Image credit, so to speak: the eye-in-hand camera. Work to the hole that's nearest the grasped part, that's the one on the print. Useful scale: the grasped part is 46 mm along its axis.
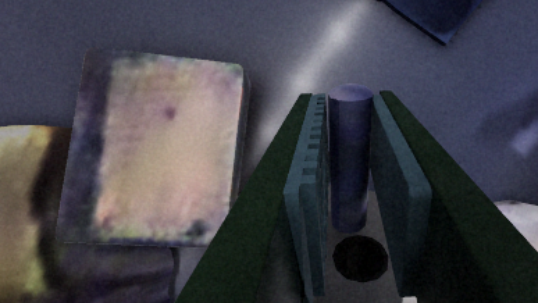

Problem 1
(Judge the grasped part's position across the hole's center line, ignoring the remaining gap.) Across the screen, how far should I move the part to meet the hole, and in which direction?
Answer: 4.6 mm to the right

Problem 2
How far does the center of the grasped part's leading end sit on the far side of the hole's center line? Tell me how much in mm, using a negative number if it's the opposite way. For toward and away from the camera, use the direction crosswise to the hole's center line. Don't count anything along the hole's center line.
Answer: 0.4

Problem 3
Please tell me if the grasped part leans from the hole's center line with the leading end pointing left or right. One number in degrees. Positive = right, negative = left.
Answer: 1

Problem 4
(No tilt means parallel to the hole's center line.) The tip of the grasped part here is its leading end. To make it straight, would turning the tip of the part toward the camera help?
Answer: Yes
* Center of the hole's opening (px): (360,256)
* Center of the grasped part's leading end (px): (349,221)
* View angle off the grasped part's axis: 47°
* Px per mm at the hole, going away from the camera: 2.1
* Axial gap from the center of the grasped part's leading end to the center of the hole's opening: 14.3 mm
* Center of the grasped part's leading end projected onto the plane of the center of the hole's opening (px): (347,254)
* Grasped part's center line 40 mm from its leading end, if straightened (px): (352,107)
